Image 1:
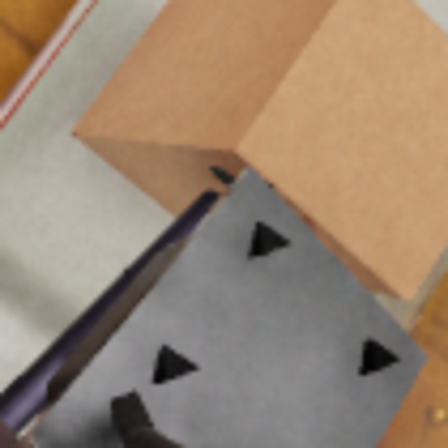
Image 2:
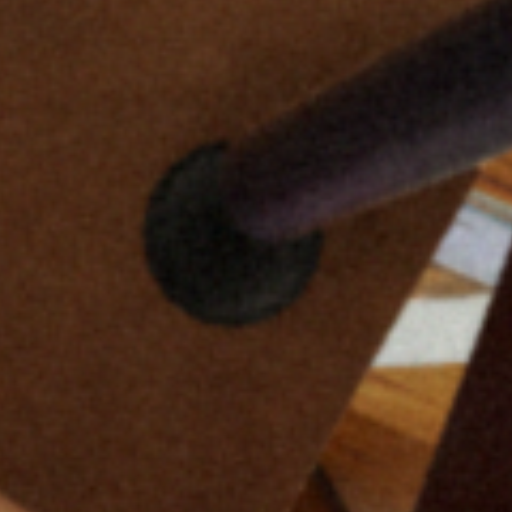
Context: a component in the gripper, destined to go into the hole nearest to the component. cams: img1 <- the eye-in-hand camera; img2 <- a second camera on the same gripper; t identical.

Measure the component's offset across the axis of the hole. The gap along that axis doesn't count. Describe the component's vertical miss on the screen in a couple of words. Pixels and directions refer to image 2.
Too far up
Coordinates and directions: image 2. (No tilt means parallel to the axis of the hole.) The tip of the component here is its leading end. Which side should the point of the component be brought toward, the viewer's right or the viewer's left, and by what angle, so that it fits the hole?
The viewer's right, 8°
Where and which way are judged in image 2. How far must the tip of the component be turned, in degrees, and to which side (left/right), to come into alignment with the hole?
8 degrees, right
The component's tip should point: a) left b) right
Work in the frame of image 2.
b
